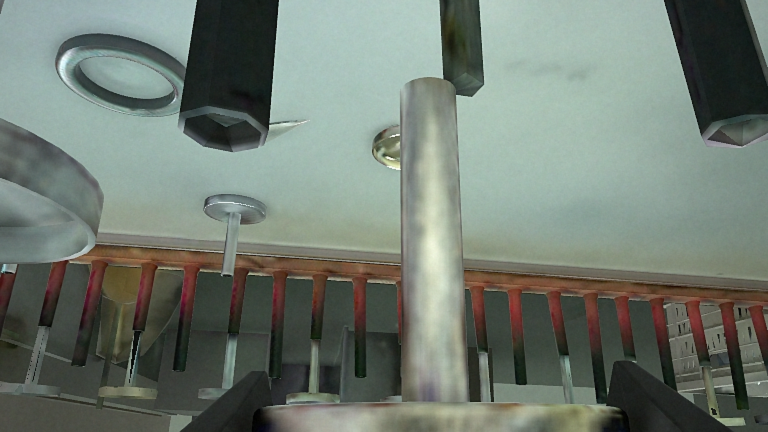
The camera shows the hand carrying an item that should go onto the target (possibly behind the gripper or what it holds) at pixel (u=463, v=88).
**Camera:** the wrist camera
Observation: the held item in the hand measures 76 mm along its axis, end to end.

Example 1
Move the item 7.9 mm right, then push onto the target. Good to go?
Yes. It's already straight, so go ahead.
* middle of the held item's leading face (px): [427, 92]
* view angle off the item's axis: 58.2 deg
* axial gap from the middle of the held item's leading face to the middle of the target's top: 0.9 mm
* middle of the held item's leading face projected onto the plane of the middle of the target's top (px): [427, 89]
